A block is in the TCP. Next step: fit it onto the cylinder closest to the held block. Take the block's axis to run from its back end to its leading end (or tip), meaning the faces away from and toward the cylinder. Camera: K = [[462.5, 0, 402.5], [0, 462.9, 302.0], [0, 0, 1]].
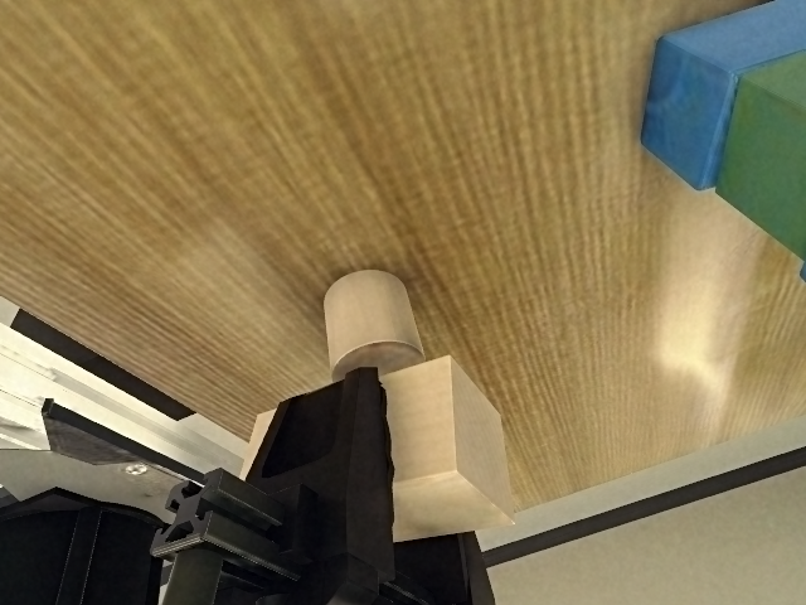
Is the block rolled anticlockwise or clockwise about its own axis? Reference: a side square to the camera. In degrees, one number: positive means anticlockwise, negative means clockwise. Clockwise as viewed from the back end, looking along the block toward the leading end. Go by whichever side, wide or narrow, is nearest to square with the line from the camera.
36
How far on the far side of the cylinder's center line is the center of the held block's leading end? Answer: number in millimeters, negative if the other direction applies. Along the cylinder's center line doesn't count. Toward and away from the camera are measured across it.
-0.8
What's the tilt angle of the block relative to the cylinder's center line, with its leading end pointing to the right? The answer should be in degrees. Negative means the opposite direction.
14
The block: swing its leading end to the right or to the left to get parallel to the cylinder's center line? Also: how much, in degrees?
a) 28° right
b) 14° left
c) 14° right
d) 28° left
b
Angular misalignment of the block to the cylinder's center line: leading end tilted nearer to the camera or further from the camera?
Further
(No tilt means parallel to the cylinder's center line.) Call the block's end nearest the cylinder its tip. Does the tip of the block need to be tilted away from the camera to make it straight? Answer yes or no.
no
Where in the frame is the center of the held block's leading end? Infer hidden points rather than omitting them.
(376, 413)
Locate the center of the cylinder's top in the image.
(379, 372)
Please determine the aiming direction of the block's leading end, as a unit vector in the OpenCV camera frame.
[0.05, -0.71, 0.71]
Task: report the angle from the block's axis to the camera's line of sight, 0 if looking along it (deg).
59°
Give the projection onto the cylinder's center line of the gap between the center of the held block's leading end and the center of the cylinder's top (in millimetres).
14.0 mm
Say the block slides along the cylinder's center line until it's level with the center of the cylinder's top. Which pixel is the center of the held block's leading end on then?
(369, 372)
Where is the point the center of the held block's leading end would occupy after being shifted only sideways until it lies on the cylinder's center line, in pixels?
(387, 413)
